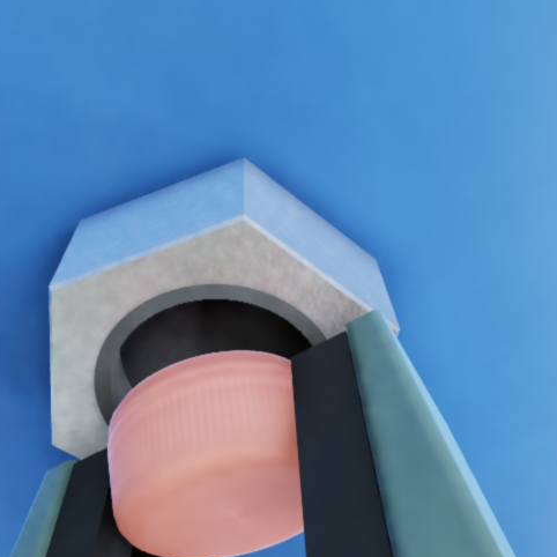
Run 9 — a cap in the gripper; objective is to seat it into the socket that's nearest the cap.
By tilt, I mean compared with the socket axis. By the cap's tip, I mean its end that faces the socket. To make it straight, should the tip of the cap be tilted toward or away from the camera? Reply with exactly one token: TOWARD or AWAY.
AWAY
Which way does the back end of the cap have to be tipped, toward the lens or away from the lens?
Toward the lens
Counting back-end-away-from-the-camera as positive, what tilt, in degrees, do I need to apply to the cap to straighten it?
-17 degrees
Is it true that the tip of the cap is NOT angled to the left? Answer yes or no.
no
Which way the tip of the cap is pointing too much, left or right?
It points too much to the left.
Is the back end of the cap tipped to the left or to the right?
right
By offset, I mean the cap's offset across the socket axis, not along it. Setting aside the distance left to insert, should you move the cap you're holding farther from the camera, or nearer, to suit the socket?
Farther
